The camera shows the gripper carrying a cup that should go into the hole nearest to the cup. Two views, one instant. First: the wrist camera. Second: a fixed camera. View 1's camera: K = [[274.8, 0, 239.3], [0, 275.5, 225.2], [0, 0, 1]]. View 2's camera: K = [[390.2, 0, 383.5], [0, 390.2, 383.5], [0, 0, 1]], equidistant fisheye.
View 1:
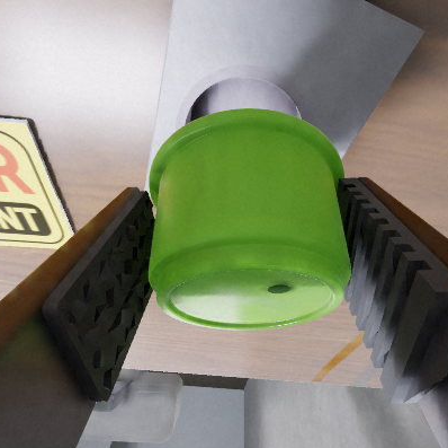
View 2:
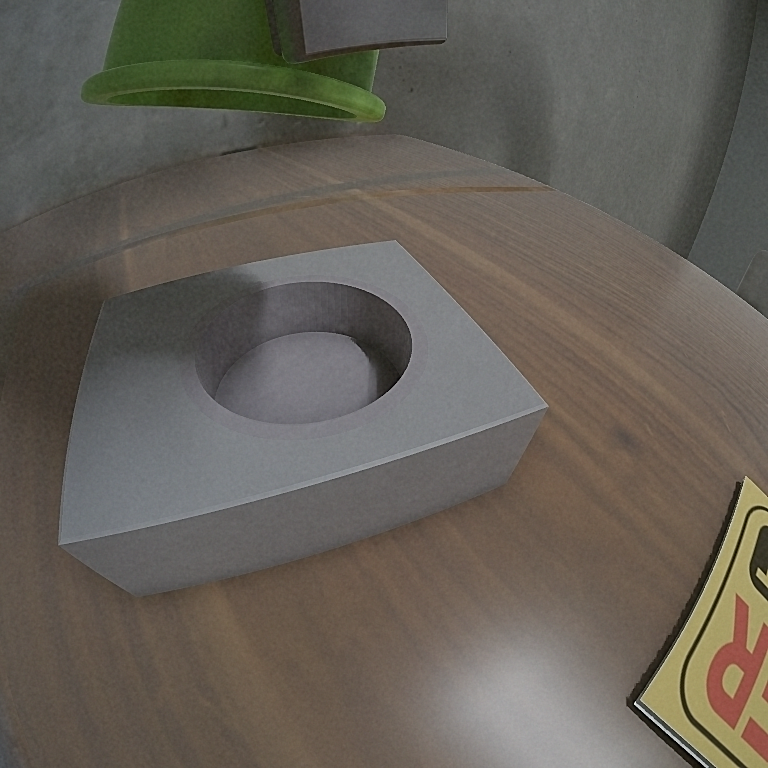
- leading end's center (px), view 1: (246, 192)
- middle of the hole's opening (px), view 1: (243, 142)
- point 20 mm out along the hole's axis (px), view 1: (243, 163)
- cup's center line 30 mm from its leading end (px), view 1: (249, 300)
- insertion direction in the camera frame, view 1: [0.02, -0.65, 0.76]
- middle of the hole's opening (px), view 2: (301, 337)
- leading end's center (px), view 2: (232, 102)
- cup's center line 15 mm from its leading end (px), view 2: (250, 21)
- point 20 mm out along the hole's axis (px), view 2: (295, 263)
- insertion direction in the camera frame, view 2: [-0.06, 0.70, 0.71]
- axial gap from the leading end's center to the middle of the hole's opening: 55 mm
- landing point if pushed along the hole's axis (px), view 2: (264, 352)
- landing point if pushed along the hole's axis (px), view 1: (246, 120)

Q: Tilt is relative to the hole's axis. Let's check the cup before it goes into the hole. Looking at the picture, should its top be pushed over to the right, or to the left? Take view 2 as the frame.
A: Left

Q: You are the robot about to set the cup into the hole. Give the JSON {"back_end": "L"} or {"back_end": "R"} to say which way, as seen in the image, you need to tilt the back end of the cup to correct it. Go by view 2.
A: {"back_end": "L"}

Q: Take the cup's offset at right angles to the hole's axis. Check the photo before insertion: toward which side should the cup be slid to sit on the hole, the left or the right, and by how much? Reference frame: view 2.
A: The right, 9 mm

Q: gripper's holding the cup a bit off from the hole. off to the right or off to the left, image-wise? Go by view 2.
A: to the left

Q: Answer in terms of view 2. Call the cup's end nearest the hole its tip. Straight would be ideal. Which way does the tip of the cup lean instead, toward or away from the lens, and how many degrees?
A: Toward the lens, 8.1°

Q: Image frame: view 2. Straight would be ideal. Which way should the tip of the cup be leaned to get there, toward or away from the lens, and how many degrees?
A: Away from the lens, 8.1°

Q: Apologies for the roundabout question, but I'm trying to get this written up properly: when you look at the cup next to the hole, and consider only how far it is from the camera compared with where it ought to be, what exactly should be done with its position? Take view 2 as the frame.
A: Move it farther from the camera

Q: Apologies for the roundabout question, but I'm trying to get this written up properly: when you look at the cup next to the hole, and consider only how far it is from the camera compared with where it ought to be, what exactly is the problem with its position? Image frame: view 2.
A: It's too close to the camera

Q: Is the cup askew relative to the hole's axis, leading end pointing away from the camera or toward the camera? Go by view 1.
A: toward

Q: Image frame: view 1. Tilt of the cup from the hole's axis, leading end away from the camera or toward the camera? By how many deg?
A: toward, 14.6 degrees

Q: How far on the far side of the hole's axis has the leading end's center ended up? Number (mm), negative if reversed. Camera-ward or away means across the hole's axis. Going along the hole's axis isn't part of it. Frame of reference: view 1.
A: -10

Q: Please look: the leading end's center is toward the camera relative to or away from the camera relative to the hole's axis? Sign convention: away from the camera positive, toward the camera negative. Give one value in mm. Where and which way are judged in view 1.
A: -10
